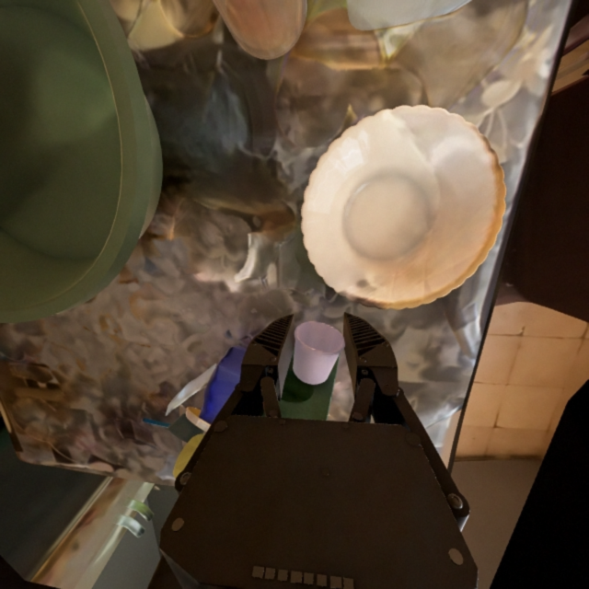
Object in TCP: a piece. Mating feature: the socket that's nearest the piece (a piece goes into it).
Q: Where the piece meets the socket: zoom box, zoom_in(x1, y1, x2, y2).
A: zoom_in(240, 320, 380, 460)
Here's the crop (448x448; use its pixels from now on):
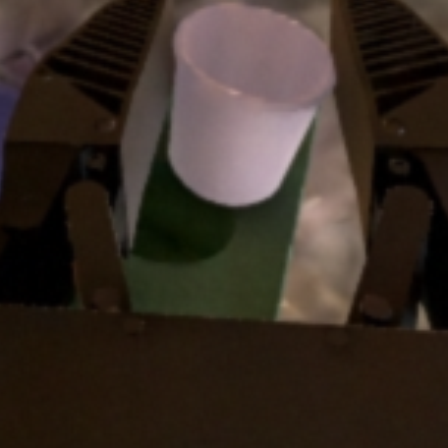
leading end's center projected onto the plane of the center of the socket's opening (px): (220, 177)
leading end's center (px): (224, 165)

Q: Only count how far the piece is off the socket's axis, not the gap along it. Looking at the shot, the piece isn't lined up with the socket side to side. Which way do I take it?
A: Left

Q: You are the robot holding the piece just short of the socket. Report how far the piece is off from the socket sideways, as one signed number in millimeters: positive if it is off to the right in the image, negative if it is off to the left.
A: +12.9 mm
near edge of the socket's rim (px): (144, 258)
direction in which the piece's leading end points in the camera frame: [-0.18, 0.88, 0.44]
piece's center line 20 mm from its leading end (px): (240, 106)

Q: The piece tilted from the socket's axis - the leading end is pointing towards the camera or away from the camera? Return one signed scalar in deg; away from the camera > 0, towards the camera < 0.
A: +8

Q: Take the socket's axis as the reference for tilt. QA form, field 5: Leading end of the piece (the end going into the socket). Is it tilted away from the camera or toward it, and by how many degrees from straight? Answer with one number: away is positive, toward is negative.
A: 8°
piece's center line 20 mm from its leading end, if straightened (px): (241, 99)
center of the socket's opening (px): (160, 207)

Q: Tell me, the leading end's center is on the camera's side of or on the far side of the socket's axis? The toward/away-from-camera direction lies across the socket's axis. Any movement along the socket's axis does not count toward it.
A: far side

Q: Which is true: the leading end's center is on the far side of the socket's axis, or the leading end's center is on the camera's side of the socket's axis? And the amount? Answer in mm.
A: 18.7 mm to the far side
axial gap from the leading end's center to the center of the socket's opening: 4.0 mm
